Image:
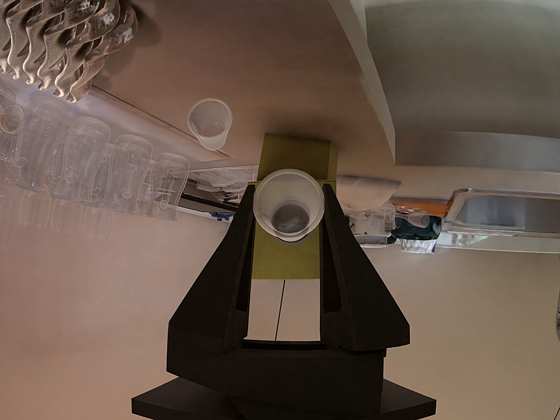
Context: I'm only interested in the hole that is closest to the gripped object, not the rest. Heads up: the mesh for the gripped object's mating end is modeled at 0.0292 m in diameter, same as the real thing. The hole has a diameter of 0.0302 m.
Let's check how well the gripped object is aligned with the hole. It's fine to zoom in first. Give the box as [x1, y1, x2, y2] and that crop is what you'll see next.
[210, 170, 350, 310]
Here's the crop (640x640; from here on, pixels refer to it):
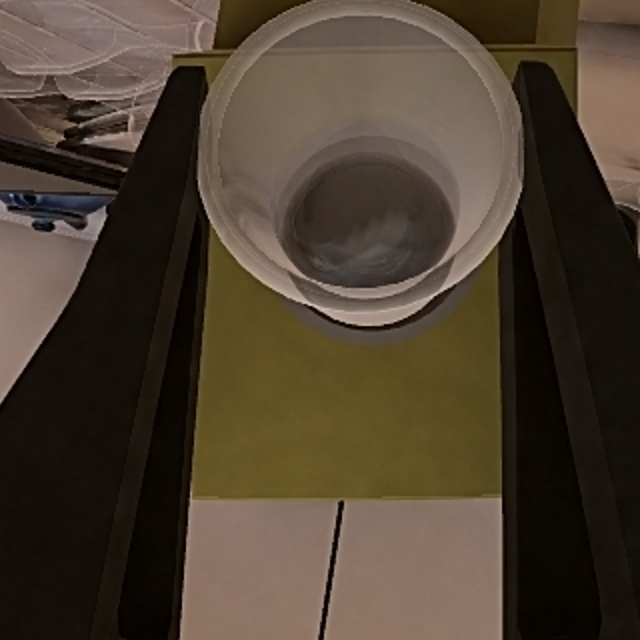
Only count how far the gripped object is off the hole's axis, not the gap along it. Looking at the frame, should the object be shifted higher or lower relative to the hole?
Lower
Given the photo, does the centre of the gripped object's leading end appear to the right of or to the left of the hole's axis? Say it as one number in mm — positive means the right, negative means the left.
-0.4
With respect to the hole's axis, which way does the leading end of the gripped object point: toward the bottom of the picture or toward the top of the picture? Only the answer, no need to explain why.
down
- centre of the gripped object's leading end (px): (369, 242)
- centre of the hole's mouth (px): (372, 234)
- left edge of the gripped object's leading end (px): (284, 242)
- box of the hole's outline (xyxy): [273, 136, 471, 330]
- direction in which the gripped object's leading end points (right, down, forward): [0.06, 0.24, 0.97]
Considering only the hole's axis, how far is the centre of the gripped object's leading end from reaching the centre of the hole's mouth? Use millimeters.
Unclear when looking along the axis: probably 1 to 19 mm. A look from the side would help.
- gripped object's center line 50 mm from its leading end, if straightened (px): (368, 330)
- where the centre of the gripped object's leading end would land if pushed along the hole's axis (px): (369, 230)
